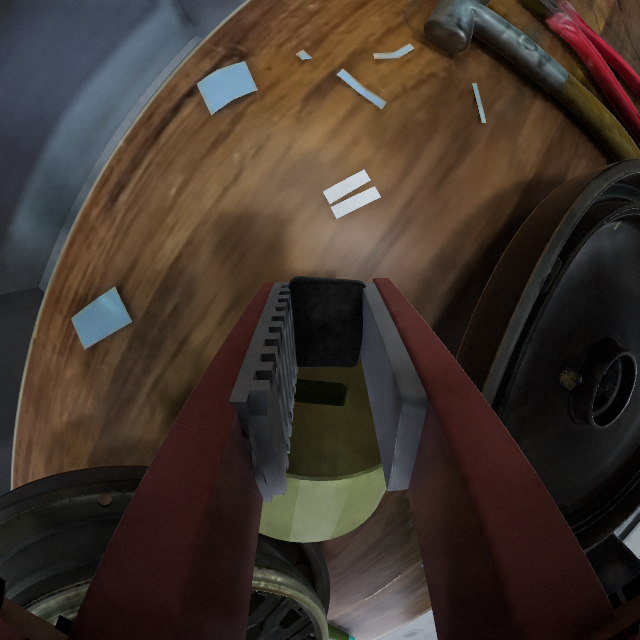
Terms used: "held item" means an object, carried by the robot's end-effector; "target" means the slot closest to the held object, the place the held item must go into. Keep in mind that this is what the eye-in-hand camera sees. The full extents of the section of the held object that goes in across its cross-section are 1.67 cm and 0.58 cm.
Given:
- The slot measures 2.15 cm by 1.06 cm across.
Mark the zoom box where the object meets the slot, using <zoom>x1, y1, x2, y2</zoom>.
<zoom>200, 230, 440, 470</zoom>
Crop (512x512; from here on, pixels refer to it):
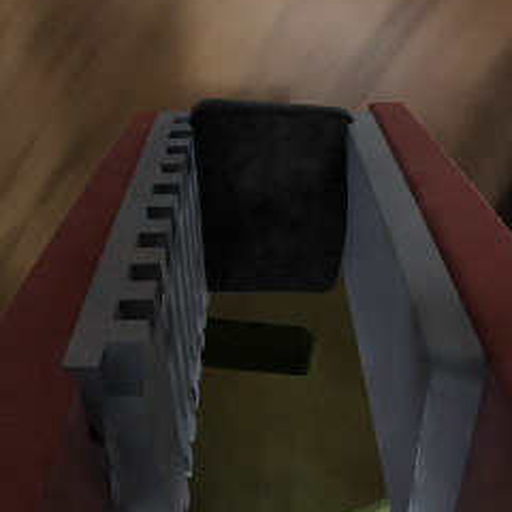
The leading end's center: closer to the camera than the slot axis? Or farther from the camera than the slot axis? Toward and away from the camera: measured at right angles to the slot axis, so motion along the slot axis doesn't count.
closer
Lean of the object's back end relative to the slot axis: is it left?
yes
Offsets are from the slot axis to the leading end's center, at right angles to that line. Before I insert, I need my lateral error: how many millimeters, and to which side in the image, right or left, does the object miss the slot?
2.5 mm, right
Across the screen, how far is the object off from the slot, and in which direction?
2.5 mm to the right
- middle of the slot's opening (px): (236, 343)
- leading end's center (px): (266, 288)
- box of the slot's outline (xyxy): [154, 313, 318, 376]
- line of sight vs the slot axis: 52°
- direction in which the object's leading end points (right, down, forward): [-0.04, 0.90, 0.43]
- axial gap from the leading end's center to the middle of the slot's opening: 13.8 mm
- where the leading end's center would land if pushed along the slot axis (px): (250, 380)
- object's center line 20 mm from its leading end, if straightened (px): (296, 120)
